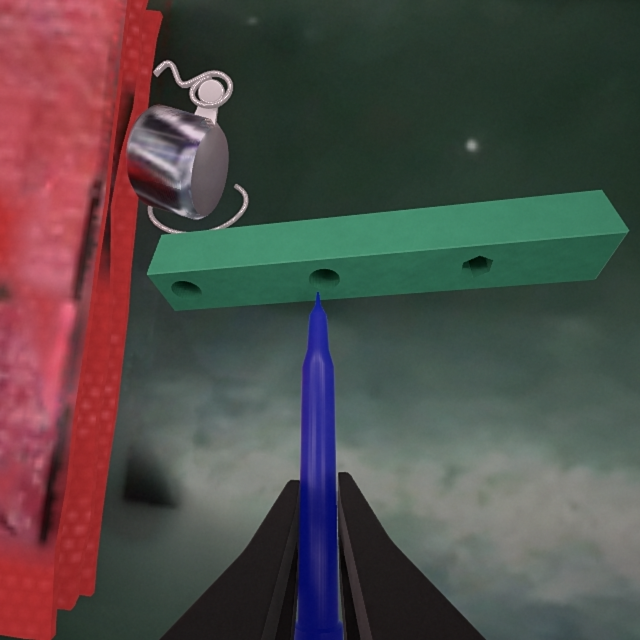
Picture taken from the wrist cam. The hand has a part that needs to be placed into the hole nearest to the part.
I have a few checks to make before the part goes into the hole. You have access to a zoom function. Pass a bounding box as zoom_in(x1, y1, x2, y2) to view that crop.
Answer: zoom_in(250, 240, 380, 370)
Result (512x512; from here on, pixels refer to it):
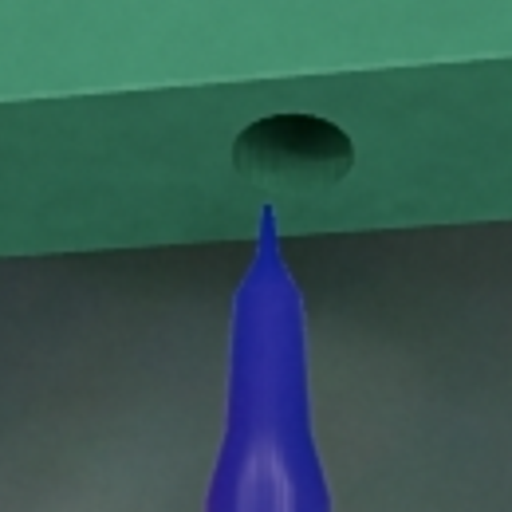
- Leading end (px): (267, 206)
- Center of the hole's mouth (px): (292, 155)
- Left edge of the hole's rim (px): (230, 154)
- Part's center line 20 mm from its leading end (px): (267, 421)
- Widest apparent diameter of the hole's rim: 124 px
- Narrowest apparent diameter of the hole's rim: 82 px
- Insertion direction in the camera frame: [0.02, -0.82, 0.57]
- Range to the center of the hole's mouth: 13.0 cm
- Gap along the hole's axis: 0.0036 m
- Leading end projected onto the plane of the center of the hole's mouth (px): (268, 175)

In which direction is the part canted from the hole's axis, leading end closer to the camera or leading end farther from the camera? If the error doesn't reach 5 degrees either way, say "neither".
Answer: Closer

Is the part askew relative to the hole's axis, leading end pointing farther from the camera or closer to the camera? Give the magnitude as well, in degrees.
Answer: Closer, 12 degrees

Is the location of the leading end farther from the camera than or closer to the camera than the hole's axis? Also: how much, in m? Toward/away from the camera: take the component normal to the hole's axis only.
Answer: Farther, 0.0028 m

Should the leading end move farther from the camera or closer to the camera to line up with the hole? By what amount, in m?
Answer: Closer, 0.0028 m
